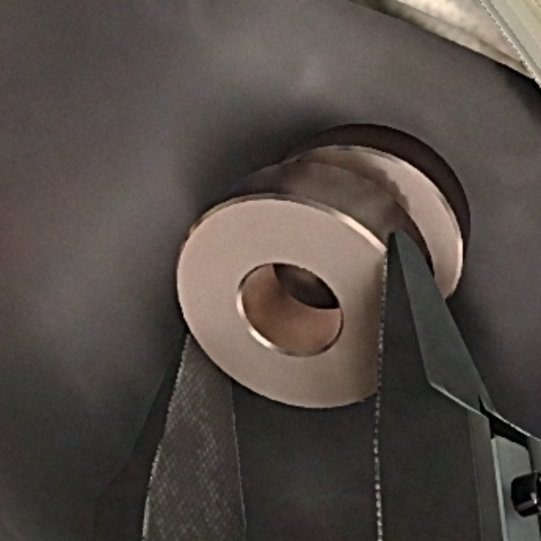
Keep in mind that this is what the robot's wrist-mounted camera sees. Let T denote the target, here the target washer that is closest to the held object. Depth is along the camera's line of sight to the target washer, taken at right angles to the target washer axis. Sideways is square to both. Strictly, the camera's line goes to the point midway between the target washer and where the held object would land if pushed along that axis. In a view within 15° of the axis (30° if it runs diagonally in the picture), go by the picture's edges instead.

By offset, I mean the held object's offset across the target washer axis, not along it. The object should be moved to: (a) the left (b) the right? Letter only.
b
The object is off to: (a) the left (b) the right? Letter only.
a
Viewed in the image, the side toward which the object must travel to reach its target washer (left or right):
Right
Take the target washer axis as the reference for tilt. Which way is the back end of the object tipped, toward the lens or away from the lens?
Away from the lens
